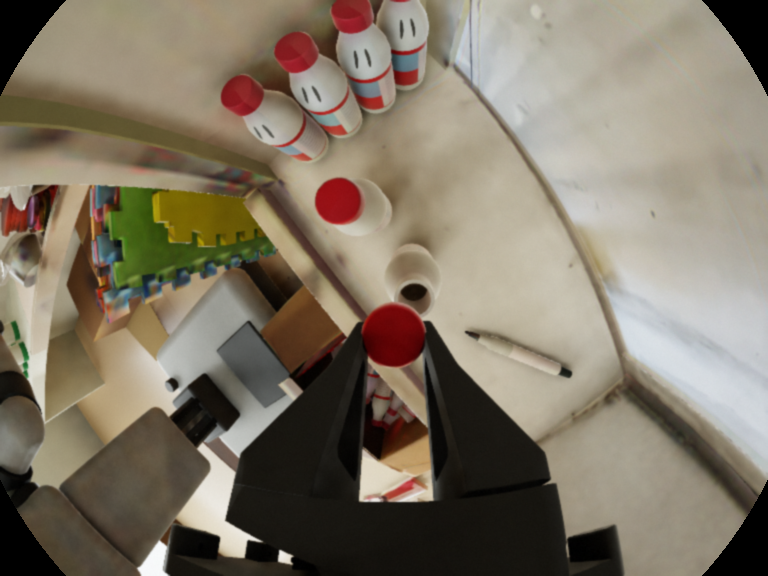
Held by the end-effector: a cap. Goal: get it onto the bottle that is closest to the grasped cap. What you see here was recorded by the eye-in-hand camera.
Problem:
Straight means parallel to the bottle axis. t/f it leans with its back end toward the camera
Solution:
true

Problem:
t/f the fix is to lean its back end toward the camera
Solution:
false

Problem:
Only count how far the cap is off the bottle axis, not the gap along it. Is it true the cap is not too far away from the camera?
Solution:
No

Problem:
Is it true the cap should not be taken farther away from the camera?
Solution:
Yes

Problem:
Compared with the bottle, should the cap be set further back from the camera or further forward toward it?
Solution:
Further forward

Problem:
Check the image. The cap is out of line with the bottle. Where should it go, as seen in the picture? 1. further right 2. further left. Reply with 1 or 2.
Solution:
1

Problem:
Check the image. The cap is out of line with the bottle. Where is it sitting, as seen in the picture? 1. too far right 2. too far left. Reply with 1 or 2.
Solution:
2

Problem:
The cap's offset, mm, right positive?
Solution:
-8.6 mm
